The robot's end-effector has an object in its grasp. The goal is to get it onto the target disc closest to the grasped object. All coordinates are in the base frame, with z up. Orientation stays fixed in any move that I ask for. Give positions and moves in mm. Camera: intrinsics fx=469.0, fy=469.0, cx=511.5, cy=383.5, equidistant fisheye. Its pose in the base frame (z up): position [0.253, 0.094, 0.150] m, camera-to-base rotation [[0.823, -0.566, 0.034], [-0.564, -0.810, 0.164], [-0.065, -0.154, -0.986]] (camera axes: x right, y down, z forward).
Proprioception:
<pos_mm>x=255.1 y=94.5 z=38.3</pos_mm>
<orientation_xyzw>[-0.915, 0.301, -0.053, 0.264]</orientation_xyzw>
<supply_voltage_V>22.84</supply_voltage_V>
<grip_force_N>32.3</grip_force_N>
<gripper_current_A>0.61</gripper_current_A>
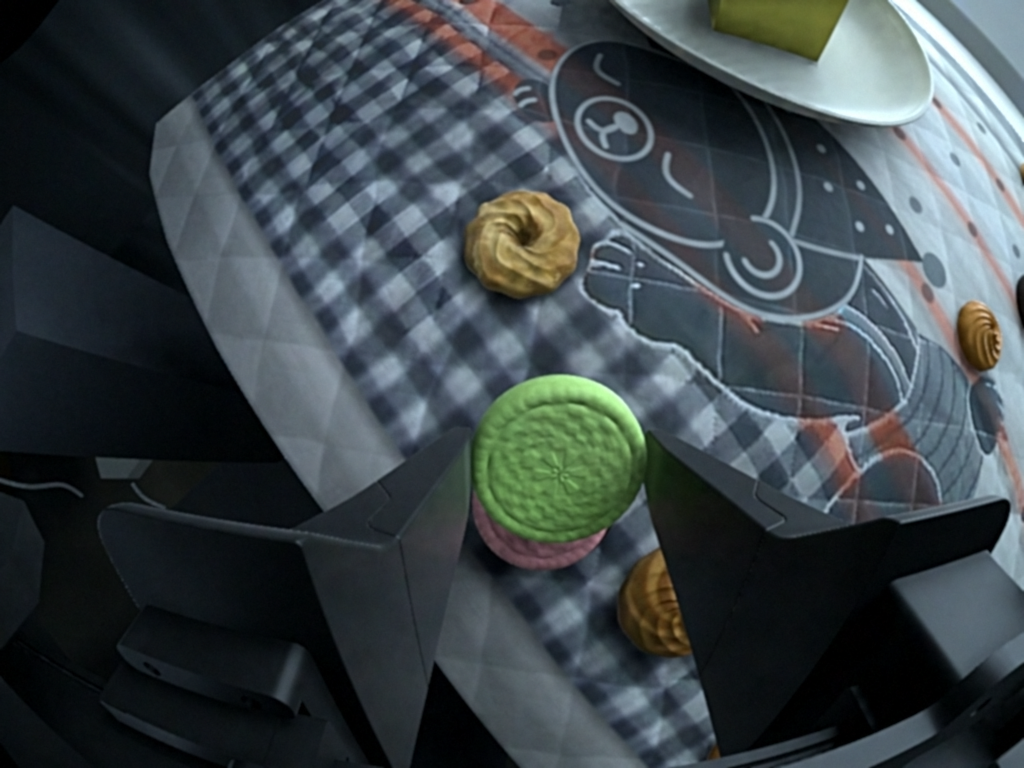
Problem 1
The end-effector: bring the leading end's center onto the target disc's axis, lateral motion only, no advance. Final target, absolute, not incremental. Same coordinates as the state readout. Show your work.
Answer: Now at x=255.1 y=94.5 z=38.3
Move by x=-10.5 y=-9.0 z=0.0
x: 255.1 - 10.5 = 244.6
y: 94.5 - 9.0 = 85.5
z: 38.3 + 0.0 = 38.3
=> x=244.6 y=85.5 z=38.3

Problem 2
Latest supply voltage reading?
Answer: 22.84 V
